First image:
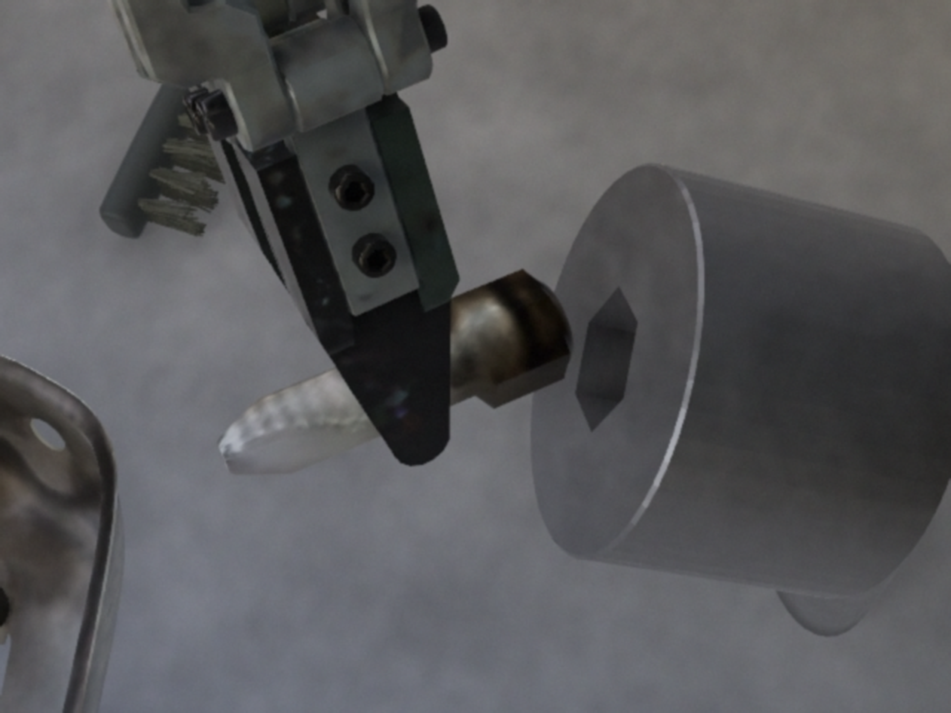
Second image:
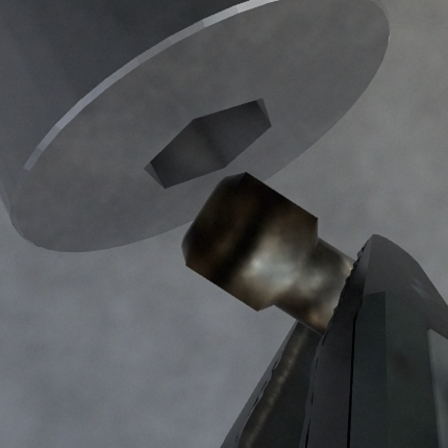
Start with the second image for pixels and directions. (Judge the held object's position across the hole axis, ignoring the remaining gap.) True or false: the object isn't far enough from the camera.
False
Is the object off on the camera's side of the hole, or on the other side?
the other side
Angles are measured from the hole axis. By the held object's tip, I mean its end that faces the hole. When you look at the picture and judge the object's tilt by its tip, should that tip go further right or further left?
The tip should go further right.
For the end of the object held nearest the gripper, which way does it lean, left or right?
right
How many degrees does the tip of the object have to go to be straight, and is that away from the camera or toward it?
18.7°, away from the camera
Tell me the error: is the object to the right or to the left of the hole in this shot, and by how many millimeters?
To the left, 5.9 millimeters
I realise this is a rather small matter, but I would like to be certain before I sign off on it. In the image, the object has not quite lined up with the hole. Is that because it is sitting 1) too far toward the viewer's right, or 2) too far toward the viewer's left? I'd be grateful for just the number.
2
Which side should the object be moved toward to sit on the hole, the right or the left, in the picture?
right
